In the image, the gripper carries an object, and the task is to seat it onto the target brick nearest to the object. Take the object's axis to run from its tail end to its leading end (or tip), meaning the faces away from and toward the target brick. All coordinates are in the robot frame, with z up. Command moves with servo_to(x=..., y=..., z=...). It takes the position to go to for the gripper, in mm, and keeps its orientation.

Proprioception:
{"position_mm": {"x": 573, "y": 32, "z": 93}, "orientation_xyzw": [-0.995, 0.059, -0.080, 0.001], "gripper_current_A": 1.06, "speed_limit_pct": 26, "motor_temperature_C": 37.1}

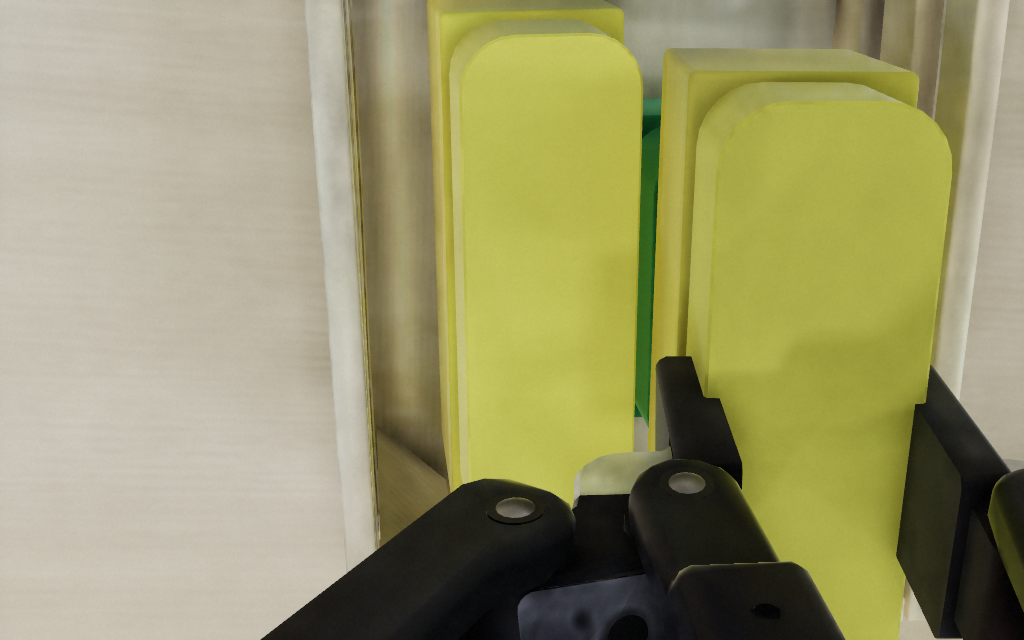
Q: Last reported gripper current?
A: 1.06 A

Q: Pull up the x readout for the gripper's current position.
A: 573 mm
